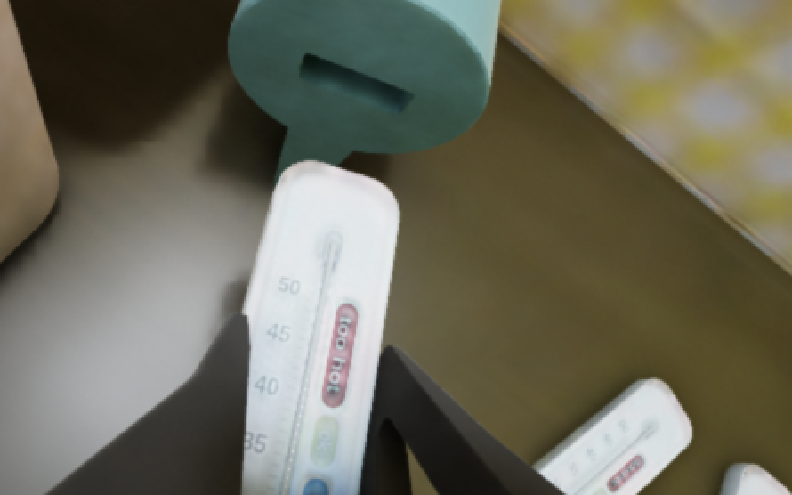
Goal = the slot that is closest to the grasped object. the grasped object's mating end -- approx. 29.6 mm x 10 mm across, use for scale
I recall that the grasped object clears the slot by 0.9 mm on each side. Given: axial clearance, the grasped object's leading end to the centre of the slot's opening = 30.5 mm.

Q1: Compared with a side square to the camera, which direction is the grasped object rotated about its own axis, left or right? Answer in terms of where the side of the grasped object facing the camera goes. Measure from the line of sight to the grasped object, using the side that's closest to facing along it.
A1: right
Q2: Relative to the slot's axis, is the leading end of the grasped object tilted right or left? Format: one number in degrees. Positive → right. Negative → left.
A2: -1
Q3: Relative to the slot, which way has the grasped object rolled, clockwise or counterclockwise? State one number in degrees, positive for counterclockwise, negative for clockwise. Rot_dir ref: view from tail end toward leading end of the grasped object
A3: 1
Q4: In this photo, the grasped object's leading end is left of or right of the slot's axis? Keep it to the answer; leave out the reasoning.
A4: right
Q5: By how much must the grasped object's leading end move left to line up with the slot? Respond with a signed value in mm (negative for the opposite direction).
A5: 2
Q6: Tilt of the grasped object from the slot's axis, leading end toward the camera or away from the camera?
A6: away
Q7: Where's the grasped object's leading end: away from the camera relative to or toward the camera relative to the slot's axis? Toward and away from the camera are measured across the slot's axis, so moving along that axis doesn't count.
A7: toward
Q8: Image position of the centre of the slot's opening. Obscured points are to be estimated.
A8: (354, 85)
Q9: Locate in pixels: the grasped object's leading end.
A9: (341, 177)
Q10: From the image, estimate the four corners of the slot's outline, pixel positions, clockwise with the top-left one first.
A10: (305, 51), (416, 94), (398, 115), (294, 76)
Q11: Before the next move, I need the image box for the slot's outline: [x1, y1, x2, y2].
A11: [294, 51, 416, 115]
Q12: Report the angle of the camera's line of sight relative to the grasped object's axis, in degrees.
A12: 61 degrees
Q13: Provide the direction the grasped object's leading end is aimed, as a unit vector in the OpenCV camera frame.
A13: [0.17, -0.89, 0.43]
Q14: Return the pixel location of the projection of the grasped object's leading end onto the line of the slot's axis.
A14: (331, 184)
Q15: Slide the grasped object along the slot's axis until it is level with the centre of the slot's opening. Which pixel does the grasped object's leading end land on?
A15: (365, 75)
